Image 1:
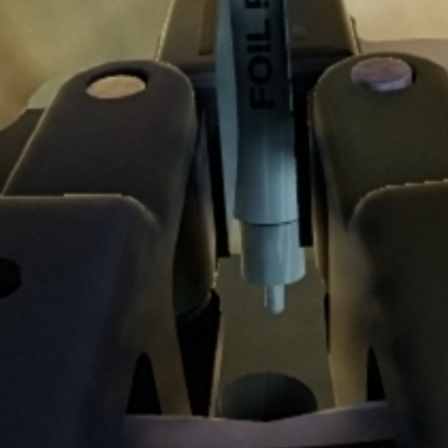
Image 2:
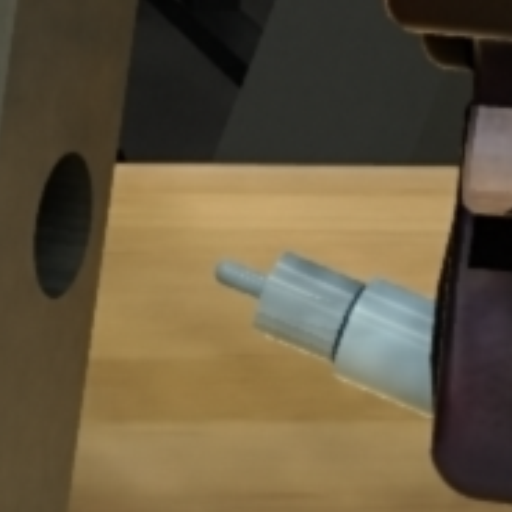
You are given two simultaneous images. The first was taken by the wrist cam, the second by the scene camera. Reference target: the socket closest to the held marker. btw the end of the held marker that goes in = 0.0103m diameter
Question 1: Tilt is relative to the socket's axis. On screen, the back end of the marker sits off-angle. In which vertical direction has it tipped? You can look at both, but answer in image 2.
Down

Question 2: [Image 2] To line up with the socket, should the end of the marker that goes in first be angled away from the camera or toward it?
away

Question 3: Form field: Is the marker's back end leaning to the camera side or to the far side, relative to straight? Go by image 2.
The back end leans 7° to the far side.

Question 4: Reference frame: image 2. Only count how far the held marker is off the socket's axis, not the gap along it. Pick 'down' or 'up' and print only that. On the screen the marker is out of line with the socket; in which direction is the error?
down

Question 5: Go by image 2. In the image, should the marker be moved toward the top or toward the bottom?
Top
